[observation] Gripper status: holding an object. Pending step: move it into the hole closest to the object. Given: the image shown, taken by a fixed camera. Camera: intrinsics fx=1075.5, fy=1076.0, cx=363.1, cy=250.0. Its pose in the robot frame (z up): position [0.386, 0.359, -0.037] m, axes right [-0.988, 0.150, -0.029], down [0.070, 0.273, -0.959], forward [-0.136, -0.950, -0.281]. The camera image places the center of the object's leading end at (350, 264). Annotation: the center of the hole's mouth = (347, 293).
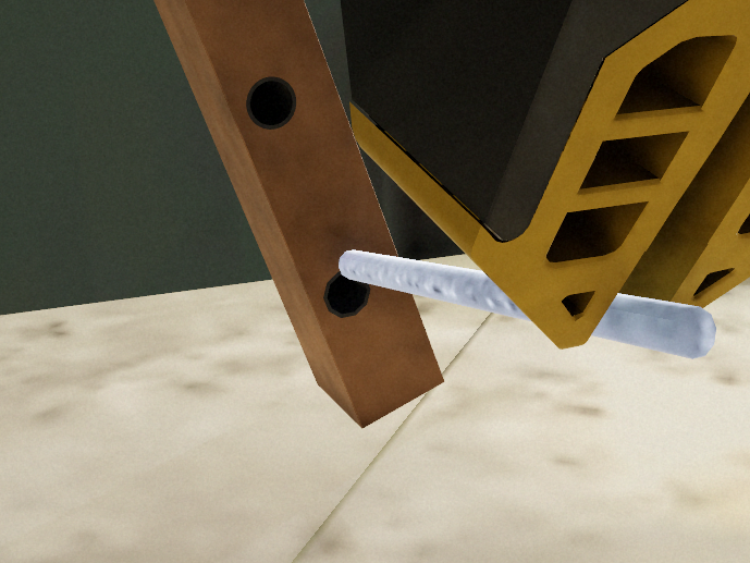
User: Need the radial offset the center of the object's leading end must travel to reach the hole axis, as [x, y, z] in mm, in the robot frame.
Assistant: [-0.2, -0.1, -7.6]
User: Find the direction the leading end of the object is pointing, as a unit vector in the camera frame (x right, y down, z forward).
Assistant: [-0.38, -0.06, 0.92]
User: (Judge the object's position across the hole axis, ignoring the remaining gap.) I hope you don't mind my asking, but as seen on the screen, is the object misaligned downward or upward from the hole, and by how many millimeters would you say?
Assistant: Upward, 7.6 mm
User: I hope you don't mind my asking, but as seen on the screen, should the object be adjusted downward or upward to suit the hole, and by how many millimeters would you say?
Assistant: Downward, 7.6 mm
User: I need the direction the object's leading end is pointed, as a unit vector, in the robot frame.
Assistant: [0.25, -0.95, -0.19]
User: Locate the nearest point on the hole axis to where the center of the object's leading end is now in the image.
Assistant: (352, 297)
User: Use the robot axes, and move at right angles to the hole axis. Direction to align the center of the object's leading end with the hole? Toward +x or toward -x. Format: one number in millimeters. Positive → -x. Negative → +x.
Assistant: 0.2
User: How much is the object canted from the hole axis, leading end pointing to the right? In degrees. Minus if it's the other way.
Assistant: 0
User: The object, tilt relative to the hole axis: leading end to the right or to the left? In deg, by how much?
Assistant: 0°
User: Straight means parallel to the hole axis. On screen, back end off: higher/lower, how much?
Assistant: Higher, 11°
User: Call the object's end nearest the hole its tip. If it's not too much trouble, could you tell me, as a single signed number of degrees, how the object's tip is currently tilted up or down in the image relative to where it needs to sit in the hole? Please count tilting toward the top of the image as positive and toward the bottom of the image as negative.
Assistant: -11°
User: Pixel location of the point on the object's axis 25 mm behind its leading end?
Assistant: (399, 273)
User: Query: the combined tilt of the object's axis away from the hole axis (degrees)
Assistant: 11°
